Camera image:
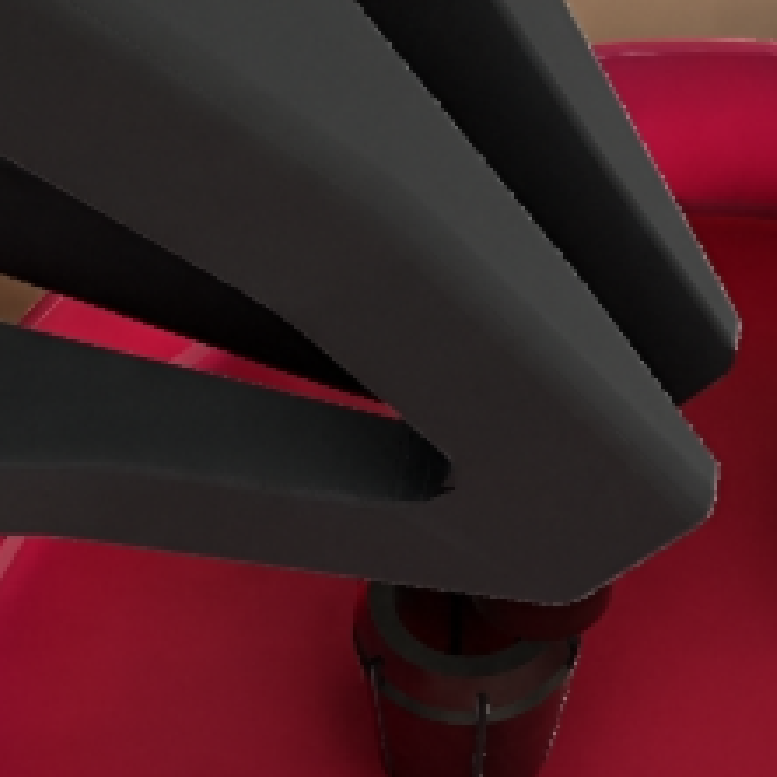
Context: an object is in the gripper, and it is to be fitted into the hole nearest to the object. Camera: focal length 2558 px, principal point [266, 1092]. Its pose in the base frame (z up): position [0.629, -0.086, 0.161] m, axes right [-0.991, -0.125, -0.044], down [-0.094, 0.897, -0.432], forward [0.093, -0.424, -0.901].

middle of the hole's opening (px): [468, 593]
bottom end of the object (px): [541, 584]
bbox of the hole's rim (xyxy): [393, 532, 544, 655]
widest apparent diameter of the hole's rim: 151 px
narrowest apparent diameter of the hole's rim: 124 px
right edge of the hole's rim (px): [545, 597]
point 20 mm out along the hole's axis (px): [478, 390]
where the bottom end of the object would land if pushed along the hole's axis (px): [539, 610]
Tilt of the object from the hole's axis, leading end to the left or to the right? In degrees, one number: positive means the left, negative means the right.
-1
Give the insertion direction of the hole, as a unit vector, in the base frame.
[0.00, 0.00, -1.00]
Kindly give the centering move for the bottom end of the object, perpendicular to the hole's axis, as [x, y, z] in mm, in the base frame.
[4.8, -1.0, 0.0]
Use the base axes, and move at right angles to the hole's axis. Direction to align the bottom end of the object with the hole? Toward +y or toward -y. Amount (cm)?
-y, 0.10 cm
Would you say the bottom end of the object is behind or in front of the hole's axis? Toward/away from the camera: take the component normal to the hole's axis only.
in front
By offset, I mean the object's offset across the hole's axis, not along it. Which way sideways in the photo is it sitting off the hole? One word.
right
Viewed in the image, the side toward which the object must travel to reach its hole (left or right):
Left
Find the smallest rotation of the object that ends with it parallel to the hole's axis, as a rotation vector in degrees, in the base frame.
[1, -1, 0]
